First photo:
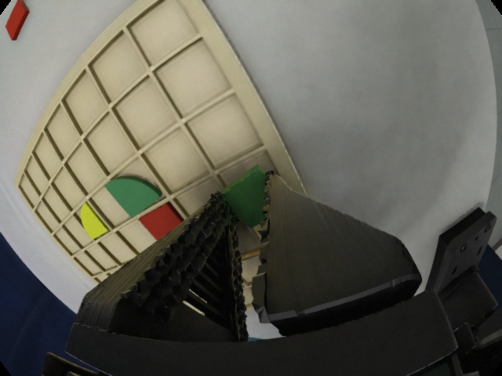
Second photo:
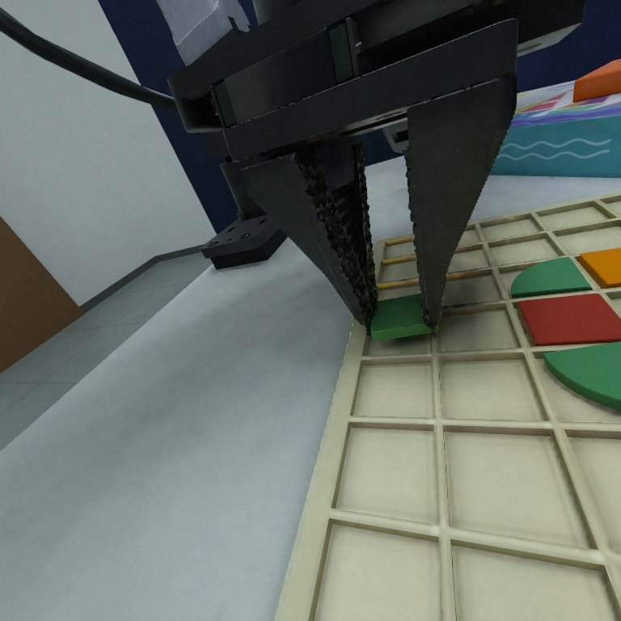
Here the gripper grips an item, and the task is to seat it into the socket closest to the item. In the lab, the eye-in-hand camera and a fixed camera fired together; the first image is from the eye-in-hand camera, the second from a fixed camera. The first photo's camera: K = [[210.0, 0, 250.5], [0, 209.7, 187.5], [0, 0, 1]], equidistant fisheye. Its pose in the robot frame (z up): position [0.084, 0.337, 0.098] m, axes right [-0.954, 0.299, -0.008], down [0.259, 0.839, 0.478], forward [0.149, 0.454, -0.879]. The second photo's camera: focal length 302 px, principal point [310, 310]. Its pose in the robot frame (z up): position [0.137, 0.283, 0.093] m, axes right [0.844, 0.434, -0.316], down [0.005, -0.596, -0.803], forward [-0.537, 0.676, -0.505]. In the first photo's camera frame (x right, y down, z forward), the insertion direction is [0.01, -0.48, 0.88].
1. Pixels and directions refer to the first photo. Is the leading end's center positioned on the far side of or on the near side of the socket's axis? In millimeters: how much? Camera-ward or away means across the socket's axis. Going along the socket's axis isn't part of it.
4.2 mm to the far side

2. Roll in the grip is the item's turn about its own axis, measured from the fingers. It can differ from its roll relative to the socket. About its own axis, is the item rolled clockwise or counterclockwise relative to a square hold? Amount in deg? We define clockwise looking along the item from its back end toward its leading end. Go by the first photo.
18° counterclockwise

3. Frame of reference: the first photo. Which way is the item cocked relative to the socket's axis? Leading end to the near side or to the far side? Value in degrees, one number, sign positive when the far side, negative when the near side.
-5

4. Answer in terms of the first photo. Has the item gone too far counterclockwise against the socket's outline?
Yes

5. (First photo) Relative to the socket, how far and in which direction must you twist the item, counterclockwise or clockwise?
Twist it 12° clockwise.
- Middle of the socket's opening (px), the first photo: [254, 185]
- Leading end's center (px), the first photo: [254, 196]
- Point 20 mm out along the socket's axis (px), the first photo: [254, 207]
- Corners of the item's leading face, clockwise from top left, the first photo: [217, 193], [258, 163], [290, 198], [250, 223]
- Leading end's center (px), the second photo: [400, 320]
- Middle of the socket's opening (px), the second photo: [396, 332]
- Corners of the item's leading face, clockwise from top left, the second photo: [368, 311], [424, 301], [439, 331], [373, 342]
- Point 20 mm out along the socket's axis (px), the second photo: [388, 294]
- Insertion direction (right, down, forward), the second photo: [0.32, 0.80, 0.50]
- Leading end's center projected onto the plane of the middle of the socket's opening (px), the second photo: [401, 326]
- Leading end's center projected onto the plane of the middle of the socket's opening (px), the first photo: [254, 192]

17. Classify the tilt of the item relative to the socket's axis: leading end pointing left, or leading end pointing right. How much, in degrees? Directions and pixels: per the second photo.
3° left
